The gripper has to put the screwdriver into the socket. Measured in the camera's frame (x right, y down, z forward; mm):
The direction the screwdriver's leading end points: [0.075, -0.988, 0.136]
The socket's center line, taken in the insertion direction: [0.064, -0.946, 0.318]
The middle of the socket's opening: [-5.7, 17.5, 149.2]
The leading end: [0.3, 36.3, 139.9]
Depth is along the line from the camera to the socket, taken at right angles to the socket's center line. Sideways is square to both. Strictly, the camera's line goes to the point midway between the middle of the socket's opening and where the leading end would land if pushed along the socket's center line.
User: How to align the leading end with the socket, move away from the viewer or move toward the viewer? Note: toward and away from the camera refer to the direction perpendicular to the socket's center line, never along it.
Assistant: Away
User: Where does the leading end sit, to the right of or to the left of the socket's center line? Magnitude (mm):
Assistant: 7.3 mm right
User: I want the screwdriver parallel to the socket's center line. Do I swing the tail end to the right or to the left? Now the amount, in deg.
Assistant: 0°
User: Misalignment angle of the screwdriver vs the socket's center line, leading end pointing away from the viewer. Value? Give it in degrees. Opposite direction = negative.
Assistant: -11
